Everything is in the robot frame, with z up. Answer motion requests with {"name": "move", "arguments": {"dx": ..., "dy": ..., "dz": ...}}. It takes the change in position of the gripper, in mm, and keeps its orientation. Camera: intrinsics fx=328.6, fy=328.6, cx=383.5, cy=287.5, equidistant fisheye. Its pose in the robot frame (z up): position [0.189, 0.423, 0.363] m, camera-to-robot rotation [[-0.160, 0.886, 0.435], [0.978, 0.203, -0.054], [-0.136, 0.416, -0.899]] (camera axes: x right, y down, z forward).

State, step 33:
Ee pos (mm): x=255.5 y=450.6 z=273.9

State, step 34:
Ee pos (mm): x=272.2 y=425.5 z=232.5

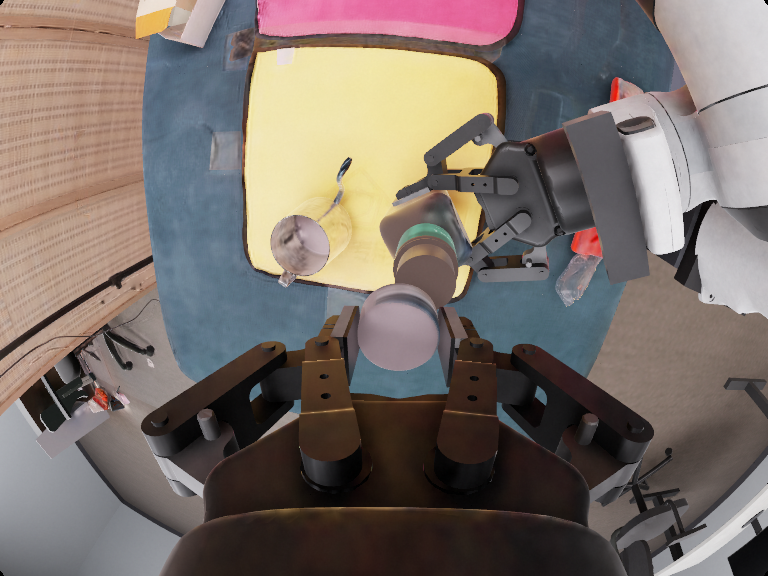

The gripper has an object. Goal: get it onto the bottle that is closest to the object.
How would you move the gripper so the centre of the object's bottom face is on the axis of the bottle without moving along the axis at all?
{"name": "move", "arguments": {"dx": -18.0, "dy": 9.8, "dz": 0.0}}
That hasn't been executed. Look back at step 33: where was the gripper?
x=255.5 y=450.6 z=273.9
